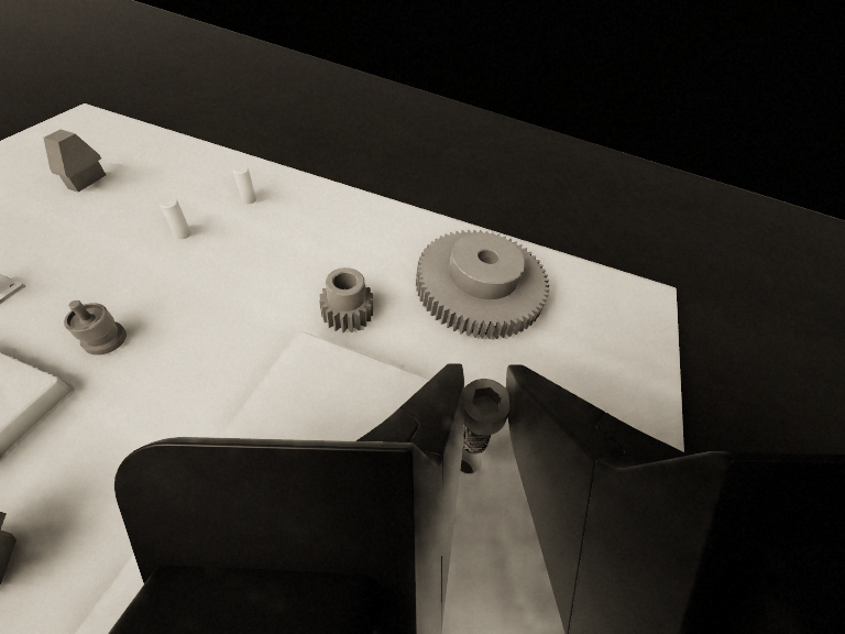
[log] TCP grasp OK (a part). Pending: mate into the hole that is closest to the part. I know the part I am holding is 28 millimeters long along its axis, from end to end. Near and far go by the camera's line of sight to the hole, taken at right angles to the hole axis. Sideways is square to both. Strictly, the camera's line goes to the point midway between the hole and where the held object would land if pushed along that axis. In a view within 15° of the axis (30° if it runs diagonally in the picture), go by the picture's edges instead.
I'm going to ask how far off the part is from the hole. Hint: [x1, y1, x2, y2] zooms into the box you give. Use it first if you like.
[430, 370, 550, 490]
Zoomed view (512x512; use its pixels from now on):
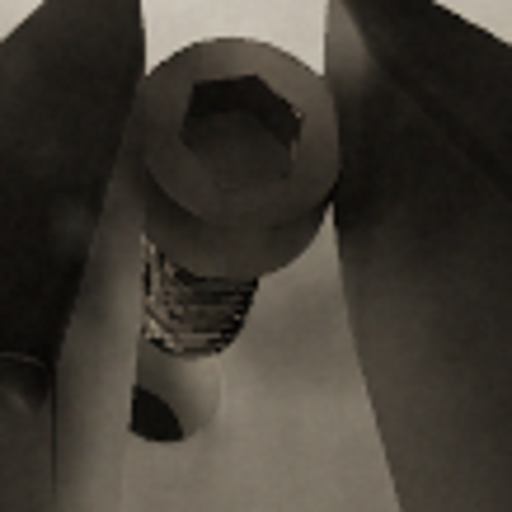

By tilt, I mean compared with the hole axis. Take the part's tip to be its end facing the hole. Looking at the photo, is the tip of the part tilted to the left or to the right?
To the right.

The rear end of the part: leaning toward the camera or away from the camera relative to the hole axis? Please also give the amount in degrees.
Toward, 4 degrees

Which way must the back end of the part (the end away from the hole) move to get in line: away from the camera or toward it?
Away from the camera

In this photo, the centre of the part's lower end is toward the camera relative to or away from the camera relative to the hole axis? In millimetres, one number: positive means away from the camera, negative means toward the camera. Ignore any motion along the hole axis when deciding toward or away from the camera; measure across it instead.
2.3

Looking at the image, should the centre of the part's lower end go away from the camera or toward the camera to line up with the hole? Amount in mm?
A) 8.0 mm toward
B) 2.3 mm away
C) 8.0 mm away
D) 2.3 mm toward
D
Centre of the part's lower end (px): (188, 303)
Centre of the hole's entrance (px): (161, 379)
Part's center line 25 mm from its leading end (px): (233, 152)
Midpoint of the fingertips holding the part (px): (211, 56)
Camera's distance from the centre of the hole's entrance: 14.0 cm
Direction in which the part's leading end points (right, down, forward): [-0.01, 0.61, 0.79]
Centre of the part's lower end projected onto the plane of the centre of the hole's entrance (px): (165, 349)
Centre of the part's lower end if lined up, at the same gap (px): (184, 335)
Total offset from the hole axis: 2.4 mm
